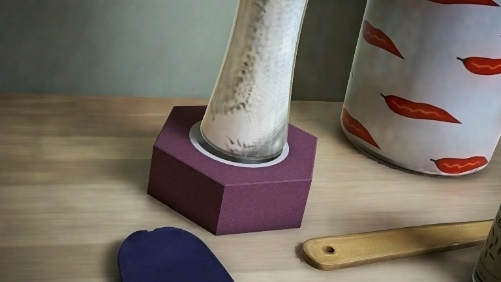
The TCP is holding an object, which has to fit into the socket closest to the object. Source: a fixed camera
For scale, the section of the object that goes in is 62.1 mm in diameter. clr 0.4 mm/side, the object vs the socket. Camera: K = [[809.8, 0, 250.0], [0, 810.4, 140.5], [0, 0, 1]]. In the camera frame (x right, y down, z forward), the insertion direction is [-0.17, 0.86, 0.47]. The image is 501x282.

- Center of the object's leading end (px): x=243, y=135
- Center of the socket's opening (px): x=239, y=140
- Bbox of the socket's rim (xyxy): [195, 119, 282, 164]
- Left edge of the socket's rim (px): x=195, y=132
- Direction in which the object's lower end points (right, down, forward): [-0.19, 0.83, 0.52]
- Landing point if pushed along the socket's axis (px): x=242, y=140
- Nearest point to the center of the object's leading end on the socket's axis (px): x=240, y=135
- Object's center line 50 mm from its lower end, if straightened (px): x=256, y=70

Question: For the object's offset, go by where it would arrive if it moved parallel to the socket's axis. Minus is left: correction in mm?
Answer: -2.2 mm

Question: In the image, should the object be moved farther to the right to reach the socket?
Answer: No

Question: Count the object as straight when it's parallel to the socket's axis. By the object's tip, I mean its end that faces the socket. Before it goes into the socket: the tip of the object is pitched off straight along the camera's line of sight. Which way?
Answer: Away from the lens

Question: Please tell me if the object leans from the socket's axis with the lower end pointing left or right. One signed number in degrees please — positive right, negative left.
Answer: -1
